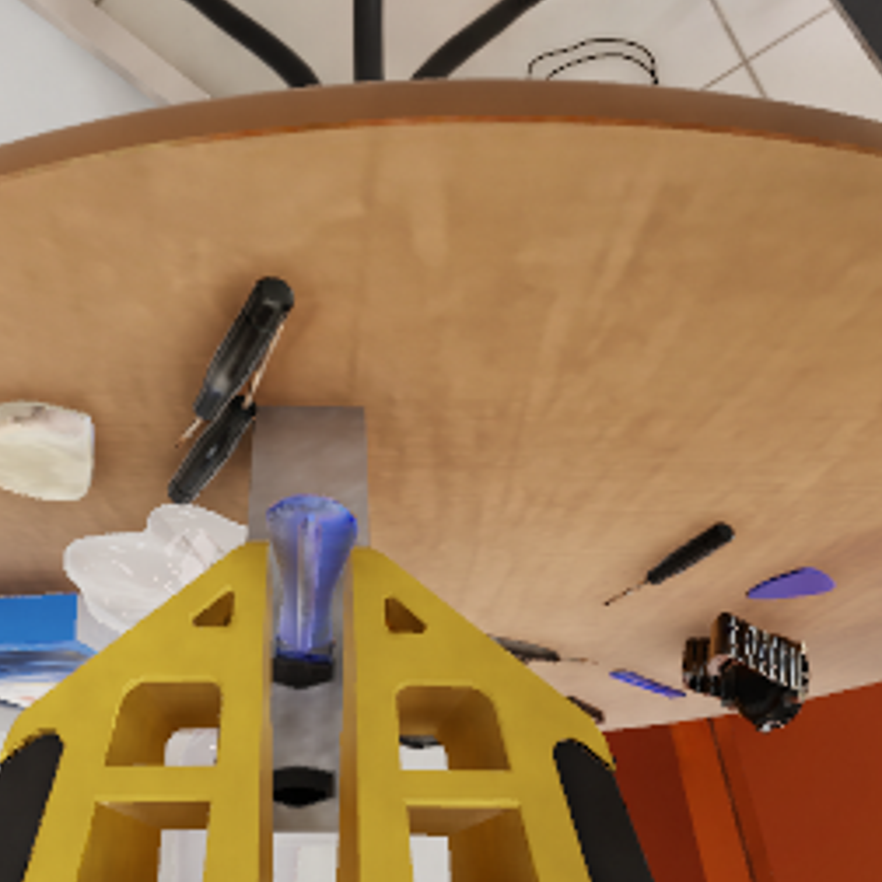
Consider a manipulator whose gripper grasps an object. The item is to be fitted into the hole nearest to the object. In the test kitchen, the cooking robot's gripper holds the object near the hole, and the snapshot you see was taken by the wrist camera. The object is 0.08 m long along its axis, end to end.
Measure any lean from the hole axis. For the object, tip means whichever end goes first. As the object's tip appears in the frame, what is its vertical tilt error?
Tip tilted up

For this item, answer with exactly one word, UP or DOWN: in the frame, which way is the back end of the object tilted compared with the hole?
DOWN

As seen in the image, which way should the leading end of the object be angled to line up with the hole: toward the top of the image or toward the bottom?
bottom

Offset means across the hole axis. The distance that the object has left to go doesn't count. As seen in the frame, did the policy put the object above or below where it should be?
Above

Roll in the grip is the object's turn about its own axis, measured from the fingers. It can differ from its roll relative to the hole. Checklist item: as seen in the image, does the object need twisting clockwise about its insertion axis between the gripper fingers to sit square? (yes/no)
No
